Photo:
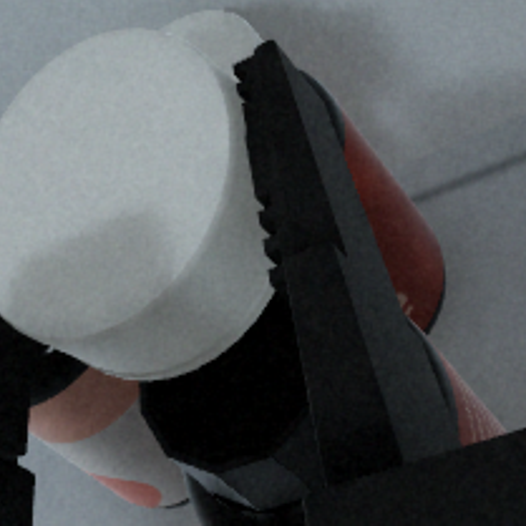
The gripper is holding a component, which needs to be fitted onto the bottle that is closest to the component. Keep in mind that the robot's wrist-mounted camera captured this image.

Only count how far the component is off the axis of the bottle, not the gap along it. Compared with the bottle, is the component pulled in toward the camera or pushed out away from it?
Pulled in
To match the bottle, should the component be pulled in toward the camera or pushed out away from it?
Pushed out
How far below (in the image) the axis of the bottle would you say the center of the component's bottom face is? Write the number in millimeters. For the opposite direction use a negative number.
-8.1
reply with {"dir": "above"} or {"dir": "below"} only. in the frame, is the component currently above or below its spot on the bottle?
{"dir": "above"}
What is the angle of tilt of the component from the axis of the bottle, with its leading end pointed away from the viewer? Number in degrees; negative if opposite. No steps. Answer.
10
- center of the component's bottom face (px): (158, 212)
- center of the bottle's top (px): (230, 348)
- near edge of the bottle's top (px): (303, 423)
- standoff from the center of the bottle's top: 42.7 mm
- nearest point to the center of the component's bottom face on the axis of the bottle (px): (98, 226)
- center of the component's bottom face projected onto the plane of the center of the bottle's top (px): (287, 340)
